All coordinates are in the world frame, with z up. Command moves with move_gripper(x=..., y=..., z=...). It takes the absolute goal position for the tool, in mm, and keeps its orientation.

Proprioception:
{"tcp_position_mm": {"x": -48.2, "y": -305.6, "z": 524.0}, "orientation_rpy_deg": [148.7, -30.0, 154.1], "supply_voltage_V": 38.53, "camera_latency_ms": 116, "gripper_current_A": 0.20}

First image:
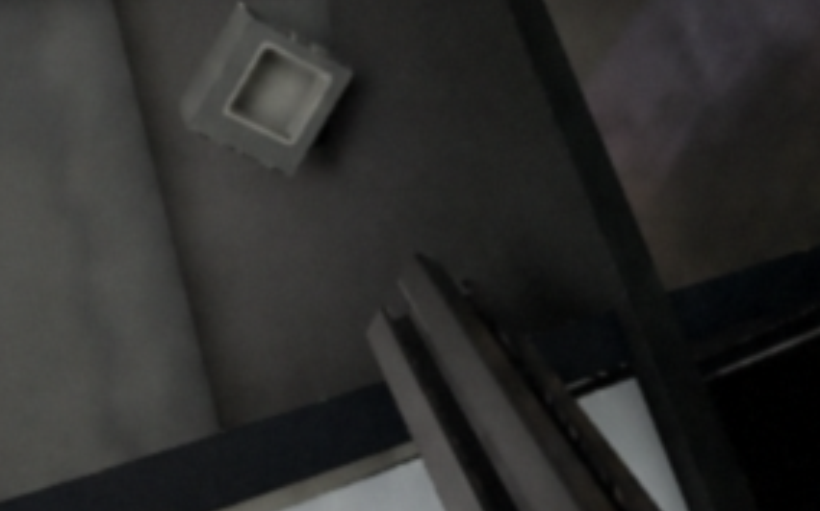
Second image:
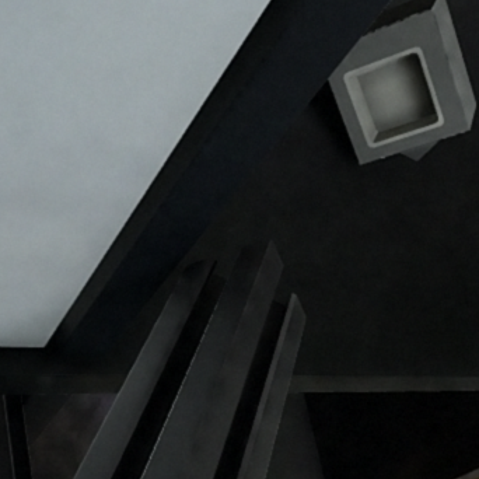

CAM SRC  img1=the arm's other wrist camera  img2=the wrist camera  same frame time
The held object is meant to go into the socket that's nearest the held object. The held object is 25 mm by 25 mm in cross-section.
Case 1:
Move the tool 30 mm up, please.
move_gripper(x=-48.2, y=-305.6, z=554.0)
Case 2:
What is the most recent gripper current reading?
0.20 A
